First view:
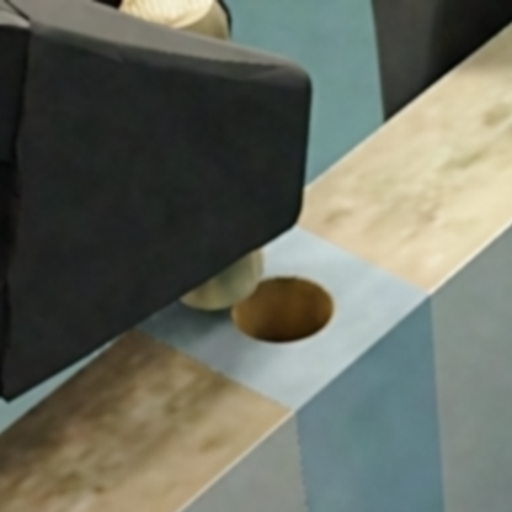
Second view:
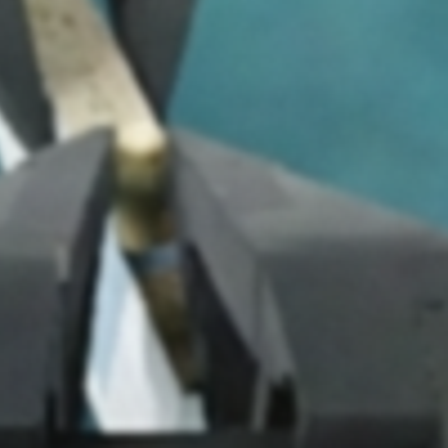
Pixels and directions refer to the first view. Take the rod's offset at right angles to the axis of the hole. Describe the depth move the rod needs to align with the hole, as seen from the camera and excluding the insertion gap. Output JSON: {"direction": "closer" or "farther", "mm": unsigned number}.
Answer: {"direction": "closer", "mm": 1.9}

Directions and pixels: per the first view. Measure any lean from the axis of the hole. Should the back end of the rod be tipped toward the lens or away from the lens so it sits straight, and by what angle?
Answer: Toward the lens, 3°

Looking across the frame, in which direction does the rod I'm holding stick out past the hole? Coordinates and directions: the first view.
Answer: To the left.

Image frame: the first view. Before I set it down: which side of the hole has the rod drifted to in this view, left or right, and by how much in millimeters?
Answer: Left, 4.9 millimeters

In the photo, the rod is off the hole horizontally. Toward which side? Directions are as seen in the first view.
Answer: The left side

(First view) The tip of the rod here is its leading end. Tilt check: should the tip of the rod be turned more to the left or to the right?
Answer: left

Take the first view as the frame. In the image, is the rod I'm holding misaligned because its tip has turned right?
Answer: Yes

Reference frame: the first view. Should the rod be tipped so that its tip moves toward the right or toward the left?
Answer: Its tip should move toward the left.
